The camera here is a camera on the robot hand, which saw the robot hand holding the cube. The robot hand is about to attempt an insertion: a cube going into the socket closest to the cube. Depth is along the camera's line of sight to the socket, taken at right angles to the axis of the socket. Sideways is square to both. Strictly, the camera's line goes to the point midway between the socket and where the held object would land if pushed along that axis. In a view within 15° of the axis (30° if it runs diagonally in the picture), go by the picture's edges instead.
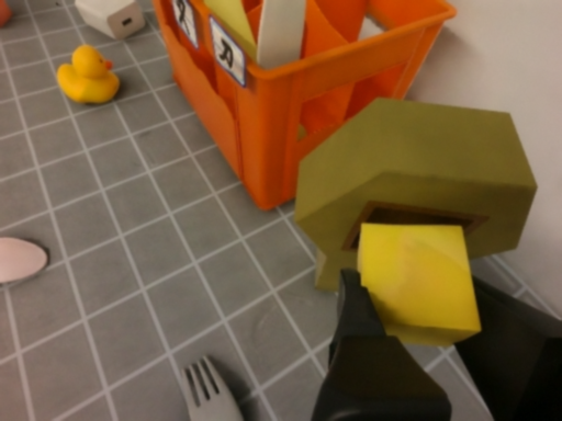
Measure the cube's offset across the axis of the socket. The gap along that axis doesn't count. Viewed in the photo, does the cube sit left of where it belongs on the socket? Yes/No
Yes
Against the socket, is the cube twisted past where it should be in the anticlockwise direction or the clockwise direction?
anticlockwise
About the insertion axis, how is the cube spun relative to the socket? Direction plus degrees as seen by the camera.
CCW 12°
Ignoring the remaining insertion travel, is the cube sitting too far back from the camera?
No.
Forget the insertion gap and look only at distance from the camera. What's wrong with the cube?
Too close to the camera.
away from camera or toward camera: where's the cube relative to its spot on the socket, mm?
toward camera, 8.5 mm
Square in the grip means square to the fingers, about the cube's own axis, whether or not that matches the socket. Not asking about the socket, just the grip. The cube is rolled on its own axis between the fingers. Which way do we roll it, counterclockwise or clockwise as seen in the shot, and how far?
Clockwise, 10°
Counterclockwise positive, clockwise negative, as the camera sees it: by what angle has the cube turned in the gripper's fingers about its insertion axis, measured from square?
10°
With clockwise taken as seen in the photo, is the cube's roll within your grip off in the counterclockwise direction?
Yes
